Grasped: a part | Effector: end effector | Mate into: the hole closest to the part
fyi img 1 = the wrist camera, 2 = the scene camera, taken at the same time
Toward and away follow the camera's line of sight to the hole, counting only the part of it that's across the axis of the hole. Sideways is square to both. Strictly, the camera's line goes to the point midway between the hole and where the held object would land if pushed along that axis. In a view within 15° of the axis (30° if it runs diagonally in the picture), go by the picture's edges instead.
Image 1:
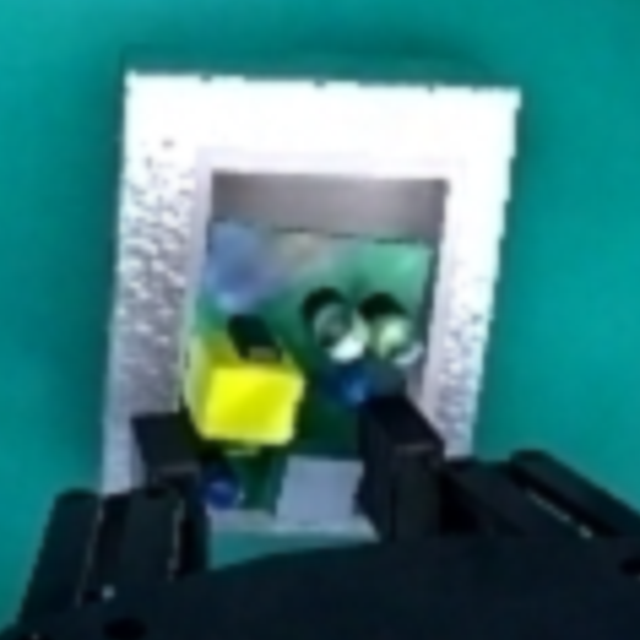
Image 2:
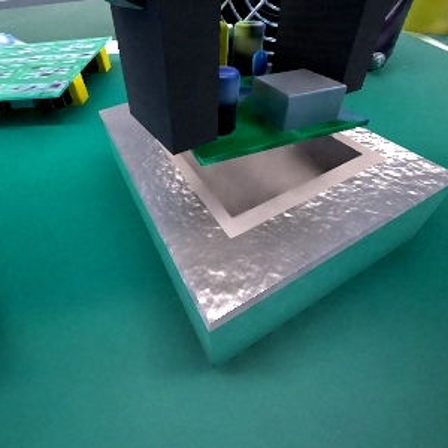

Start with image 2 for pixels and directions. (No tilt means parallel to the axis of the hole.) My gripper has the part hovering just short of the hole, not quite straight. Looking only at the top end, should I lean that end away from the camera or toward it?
Toward the camera.
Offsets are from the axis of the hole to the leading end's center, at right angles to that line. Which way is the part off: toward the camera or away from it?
Toward the camera, 6.2 mm.
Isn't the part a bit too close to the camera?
Yes
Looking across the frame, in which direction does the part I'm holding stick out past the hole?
To the left.
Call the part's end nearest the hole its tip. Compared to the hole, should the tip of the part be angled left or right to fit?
Right.
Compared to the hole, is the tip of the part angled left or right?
Left.
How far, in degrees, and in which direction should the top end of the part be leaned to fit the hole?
2.7° to the left
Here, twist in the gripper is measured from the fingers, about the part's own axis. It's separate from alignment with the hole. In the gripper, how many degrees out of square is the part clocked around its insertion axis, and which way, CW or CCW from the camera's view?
10.1° CW
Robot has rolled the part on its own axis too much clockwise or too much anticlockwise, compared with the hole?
clockwise
